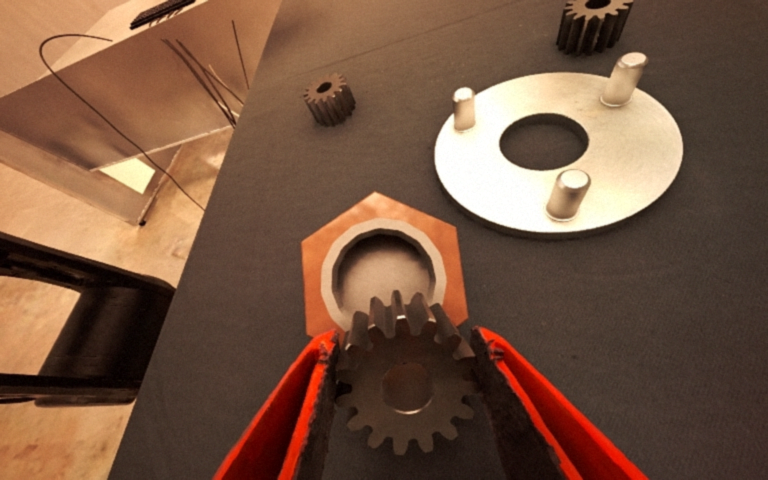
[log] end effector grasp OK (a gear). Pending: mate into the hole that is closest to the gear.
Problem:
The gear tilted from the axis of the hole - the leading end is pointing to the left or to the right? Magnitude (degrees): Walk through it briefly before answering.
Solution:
Leading end at (401, 344)
20 mm back along its center line: (406, 376)
If it were straight, that would be at (405, 360)
The difference has a component of 0.4 px to the right
At about 3.29 px/mm, that's 0.4 / 3.29 = 0.1 mm
Its rear end leans asin(0.1 / 20) = 0° that way
Answer: 0°
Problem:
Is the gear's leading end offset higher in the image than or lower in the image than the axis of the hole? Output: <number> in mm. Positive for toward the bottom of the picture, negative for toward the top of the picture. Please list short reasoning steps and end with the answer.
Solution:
Leading end at (401, 344), hole at (383, 279)
Gap along the axis ≈ 7.0 mm
Pushed straight in, it lands at (399, 340)
Its miss has a component of 61.0 px toward the bottom of the picture
Scale that way ≈ 2.53 px/mm
Offset = 61.0 / 2.53 = 24.1 mm
Answer: 24.1
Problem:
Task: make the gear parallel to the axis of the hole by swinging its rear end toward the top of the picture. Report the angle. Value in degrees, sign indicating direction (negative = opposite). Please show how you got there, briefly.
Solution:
Leading end at (401, 344)
20 mm back along its center line: (406, 376)
If it were straight, that would be at (405, 360)
The difference has a component of 17.1 px toward the bottom of the picture
At about 3.47 px/mm, that's 17.1 / 3.47 = 4.9 mm
Its rear end leans asin(4.9 / 20) = 14° that way, so its leading end points toward the top of the picture
Answer: 14
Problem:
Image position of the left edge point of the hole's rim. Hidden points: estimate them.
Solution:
(330, 279)
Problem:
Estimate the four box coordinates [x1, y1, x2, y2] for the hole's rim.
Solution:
[331, 228, 435, 333]
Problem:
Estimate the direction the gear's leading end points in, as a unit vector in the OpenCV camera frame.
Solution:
[-0.02, -0.11, 0.99]
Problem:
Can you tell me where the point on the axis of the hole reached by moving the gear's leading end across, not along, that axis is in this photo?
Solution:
(383, 279)
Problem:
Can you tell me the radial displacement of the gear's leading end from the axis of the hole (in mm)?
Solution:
24.9
